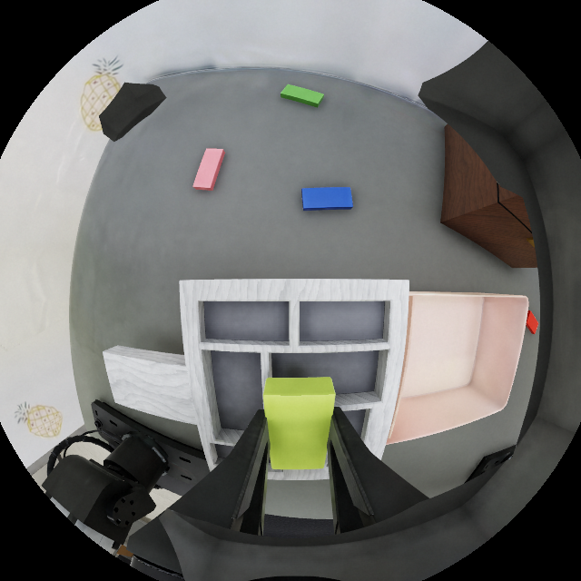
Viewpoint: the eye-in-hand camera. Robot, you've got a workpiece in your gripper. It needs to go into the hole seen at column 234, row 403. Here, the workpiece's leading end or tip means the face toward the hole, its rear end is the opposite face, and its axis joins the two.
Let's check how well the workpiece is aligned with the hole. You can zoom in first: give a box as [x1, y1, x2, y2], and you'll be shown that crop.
[120, 220, 450, 550]
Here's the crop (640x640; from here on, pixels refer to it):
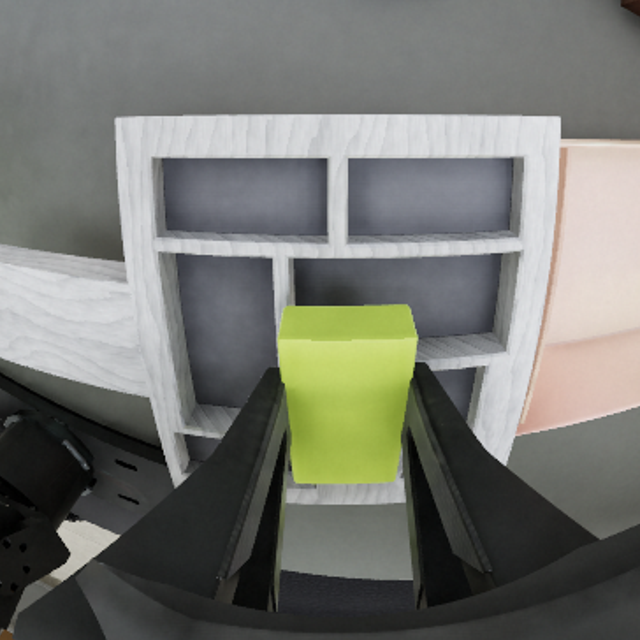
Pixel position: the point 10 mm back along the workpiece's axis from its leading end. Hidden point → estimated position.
(346, 418)
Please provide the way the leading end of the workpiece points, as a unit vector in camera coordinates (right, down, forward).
[0.01, -0.22, 0.98]
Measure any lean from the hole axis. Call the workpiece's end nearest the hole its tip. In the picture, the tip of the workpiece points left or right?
left
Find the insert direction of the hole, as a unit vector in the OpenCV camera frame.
[0.02, -0.06, 1.00]
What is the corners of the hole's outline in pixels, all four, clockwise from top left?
(154, 250), (274, 257), (283, 438), (182, 426)
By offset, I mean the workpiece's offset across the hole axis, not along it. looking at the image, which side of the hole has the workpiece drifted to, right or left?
right
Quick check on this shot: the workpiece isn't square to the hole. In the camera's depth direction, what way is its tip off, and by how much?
Toward the camera, 9.1°
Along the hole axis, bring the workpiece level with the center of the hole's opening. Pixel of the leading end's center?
(345, 375)
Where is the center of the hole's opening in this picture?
(221, 355)
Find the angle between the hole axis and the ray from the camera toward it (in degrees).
36.4°
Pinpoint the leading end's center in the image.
(345, 390)
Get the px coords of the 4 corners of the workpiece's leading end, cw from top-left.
(282, 303), (409, 301), (391, 449), (296, 450)
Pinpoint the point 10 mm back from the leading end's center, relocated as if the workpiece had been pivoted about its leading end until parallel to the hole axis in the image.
(345, 414)
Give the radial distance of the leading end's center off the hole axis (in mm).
34.6 mm
